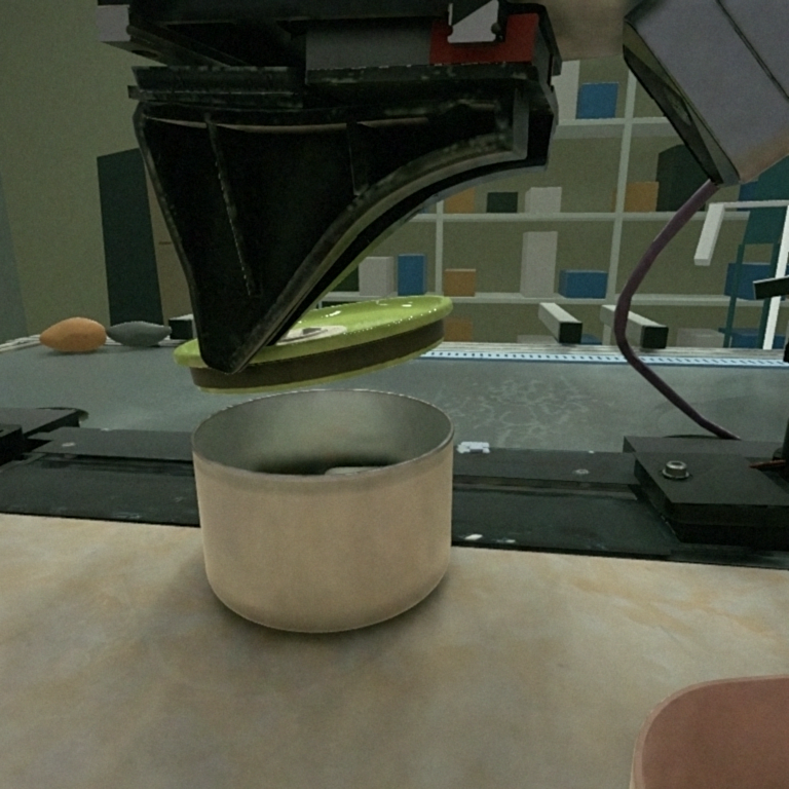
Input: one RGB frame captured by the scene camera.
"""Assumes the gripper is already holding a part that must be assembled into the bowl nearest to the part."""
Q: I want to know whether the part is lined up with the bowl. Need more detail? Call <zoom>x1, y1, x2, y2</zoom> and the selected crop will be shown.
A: <zoom>120, 150, 610, 640</zoom>
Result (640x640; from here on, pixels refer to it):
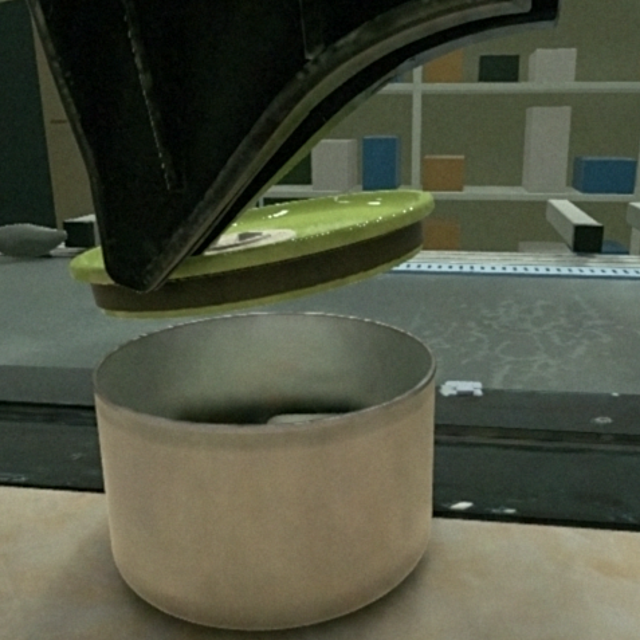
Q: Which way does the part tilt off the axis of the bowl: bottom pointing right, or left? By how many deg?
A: right, 10°
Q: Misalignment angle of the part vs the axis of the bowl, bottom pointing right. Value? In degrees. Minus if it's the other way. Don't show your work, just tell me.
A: 10
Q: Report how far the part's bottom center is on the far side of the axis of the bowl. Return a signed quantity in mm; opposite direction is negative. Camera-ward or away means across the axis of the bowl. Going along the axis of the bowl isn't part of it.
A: 0.5
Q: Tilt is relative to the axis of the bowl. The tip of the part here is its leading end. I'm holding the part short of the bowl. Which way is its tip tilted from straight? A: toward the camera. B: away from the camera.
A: A
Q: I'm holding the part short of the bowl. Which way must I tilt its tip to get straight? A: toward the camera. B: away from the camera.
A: B
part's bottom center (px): [264, 271]
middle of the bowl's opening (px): [268, 359]
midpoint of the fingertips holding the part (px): [174, 285]
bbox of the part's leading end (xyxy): [100, 236, 421, 319]
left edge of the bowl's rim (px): [100, 366]
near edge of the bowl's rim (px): [270, 424]
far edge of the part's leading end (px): [264, 248]
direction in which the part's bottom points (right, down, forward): [0.17, 0.95, 0.25]
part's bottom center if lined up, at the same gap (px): [265, 271]
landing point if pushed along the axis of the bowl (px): [267, 359]
